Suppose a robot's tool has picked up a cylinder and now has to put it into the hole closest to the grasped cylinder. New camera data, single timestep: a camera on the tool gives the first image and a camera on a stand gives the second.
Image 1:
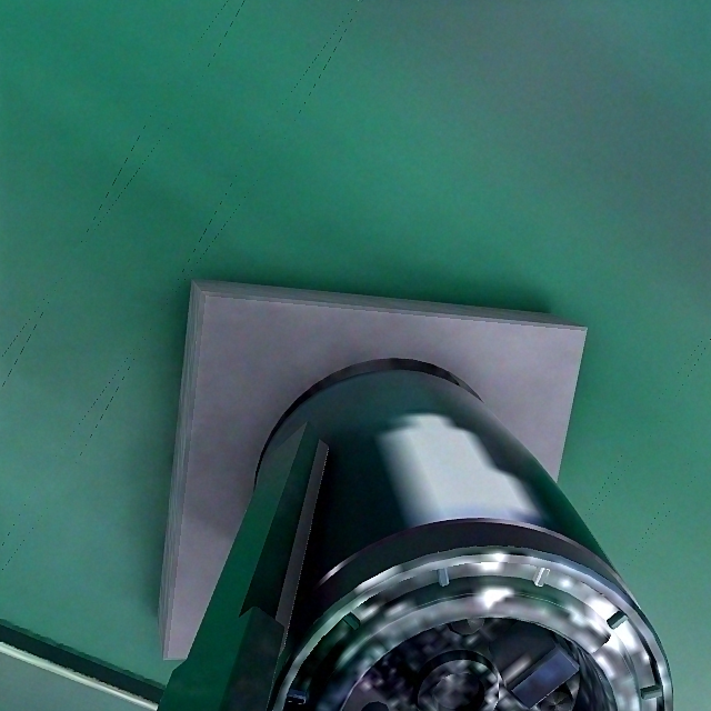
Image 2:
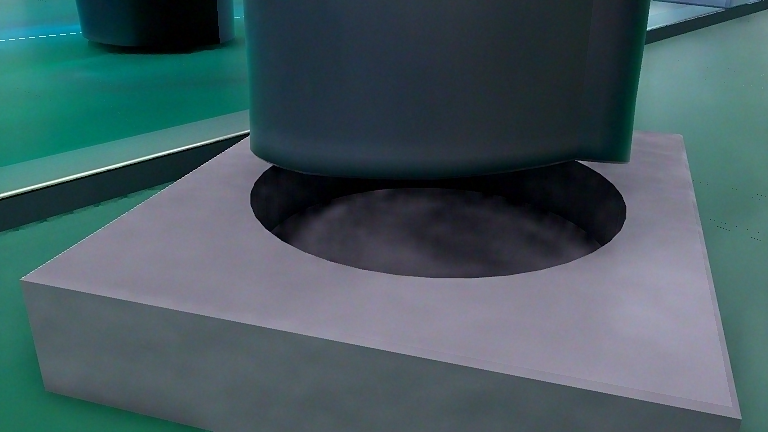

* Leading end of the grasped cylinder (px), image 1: [389, 496]
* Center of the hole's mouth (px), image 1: [383, 485]
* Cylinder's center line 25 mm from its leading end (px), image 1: [405, 541]
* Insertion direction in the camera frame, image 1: [-0.29, -0.23, 0.93]
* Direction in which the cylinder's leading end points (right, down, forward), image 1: [-0.11, -0.26, 0.96]
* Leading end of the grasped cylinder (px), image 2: [436, 155]
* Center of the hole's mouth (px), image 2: [435, 188]
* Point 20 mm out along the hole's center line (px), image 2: [439, 85]
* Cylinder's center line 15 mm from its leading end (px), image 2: [439, 74]
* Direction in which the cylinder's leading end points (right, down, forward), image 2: [-0.02, 0.97, 0.24]
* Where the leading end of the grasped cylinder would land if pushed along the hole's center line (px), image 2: [434, 187]
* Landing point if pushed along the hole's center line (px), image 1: [381, 486]
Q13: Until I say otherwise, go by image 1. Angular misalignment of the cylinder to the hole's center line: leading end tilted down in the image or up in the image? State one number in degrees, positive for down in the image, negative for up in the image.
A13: -1.0
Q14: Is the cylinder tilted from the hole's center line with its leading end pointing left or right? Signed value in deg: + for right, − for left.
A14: 10.7
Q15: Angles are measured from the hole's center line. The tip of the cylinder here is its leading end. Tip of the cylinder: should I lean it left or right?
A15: Left.
